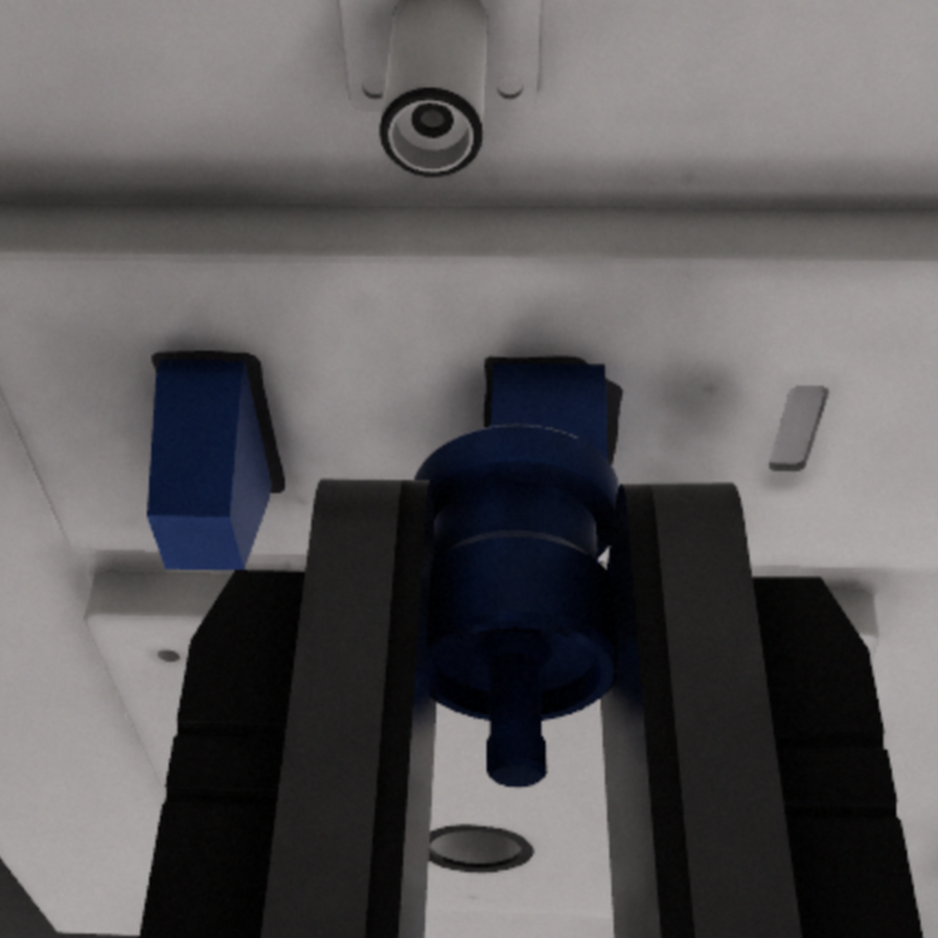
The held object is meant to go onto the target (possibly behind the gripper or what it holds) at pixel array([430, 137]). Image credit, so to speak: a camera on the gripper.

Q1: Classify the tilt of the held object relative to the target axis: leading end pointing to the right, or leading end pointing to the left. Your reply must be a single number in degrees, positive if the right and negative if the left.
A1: -1
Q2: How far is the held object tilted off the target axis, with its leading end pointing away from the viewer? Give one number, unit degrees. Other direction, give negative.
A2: 0
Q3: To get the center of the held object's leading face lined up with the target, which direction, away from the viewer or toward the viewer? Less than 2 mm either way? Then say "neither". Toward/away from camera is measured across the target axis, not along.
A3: toward
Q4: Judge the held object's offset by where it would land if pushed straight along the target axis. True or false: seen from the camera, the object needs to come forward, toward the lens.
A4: True
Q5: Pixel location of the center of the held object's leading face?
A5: [515, 489]
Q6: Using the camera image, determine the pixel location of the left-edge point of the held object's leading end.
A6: [411, 485]
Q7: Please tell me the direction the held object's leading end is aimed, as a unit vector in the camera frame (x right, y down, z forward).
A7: [0.04, -0.83, 0.56]
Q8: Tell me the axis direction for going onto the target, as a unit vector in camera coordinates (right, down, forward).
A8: [0.05, -0.83, 0.55]
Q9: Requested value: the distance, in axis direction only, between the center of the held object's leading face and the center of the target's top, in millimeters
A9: 33.1
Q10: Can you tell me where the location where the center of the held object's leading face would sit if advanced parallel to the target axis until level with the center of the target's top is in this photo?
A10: [521, 178]
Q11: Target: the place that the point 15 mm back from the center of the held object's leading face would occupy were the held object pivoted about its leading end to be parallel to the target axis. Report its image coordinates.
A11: [511, 675]
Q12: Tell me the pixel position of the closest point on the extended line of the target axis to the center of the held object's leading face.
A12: [405, 449]
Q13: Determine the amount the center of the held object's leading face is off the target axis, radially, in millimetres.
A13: 8.5
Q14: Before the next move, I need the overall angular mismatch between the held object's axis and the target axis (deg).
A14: 1
